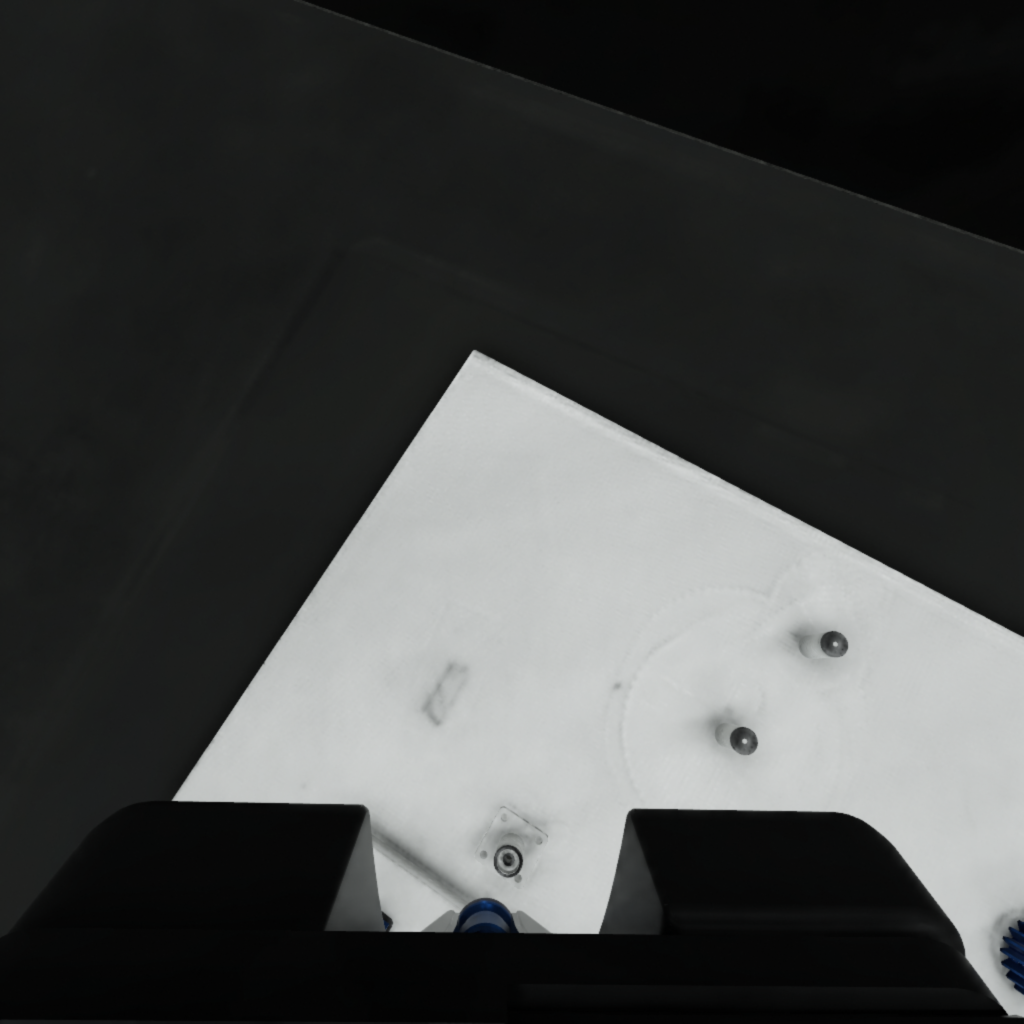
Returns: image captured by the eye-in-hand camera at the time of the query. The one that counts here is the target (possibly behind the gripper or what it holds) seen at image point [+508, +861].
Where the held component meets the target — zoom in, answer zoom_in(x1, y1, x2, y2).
zoom_in(410, 810, 620, 1020)
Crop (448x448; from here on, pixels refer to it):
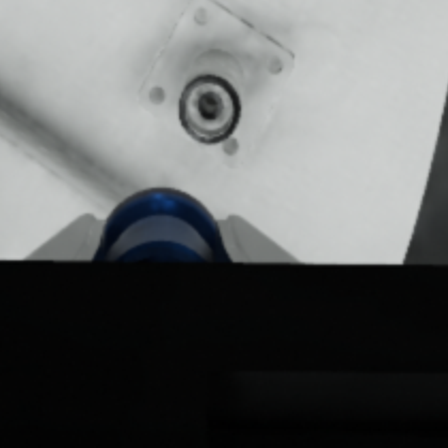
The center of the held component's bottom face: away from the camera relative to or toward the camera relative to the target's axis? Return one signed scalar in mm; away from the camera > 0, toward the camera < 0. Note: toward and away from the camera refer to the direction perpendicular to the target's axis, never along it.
+7
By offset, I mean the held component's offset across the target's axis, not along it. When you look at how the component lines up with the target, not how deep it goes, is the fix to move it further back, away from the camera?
No
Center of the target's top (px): [209, 110]
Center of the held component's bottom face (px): [159, 260]
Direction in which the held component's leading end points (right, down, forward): [-0.04, 0.26, 0.97]
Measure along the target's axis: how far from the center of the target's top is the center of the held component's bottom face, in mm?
Hard to tell from nearly end-on: about 28 to 50 mm. A side view would settle it.
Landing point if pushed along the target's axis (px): [184, 160]
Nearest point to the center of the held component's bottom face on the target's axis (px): [190, 197]
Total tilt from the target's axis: 5.4 degrees
